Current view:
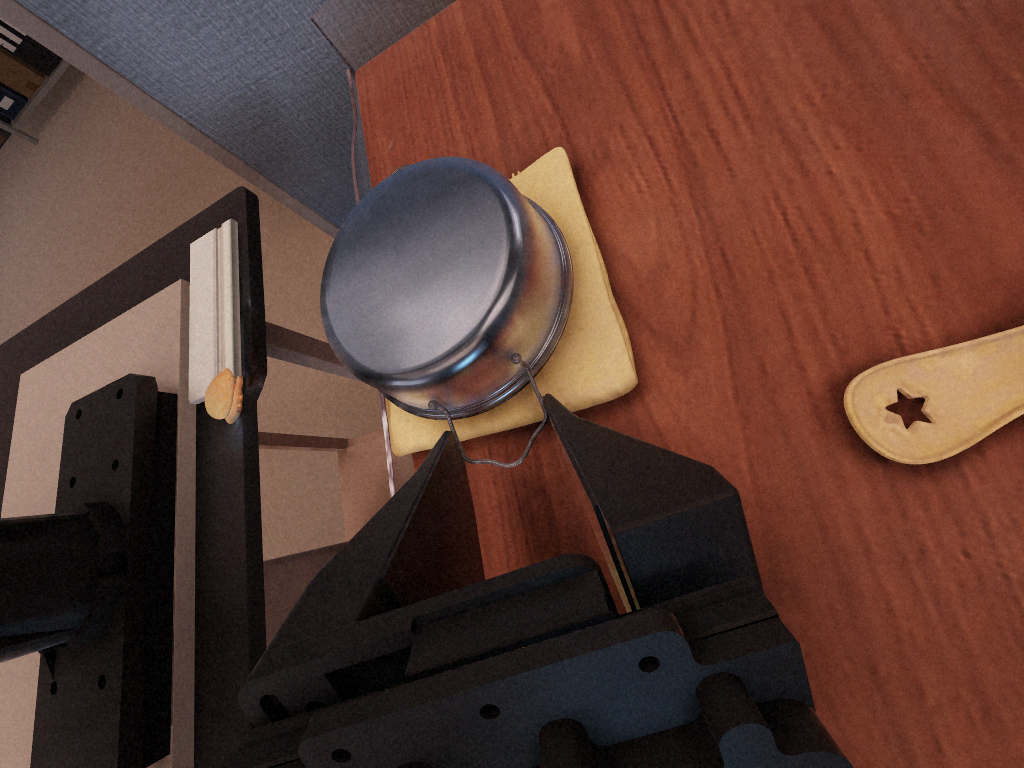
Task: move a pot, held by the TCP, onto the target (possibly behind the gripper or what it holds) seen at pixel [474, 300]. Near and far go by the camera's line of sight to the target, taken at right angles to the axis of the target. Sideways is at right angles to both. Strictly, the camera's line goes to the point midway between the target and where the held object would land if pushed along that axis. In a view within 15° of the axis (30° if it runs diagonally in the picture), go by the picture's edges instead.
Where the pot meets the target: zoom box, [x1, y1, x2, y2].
[240, 10, 760, 530]
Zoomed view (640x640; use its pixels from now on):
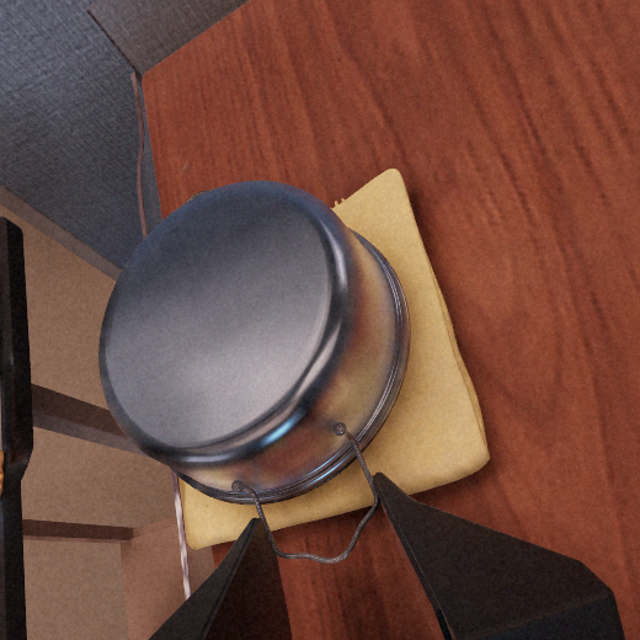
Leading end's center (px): (265, 356)
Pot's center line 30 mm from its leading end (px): (211, 314)
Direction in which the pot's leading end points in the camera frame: [0.37, 0.20, 0.91]
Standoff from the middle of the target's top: 2 mm
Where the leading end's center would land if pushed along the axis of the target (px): (268, 359)
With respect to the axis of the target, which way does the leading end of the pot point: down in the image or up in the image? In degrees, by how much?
Down, 1°
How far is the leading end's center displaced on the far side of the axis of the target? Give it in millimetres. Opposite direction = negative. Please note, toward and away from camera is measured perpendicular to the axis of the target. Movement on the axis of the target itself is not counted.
6
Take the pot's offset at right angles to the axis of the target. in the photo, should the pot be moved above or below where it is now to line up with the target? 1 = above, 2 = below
1
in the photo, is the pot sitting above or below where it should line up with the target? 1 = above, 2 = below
2
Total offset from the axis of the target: 8 mm
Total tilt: 1°
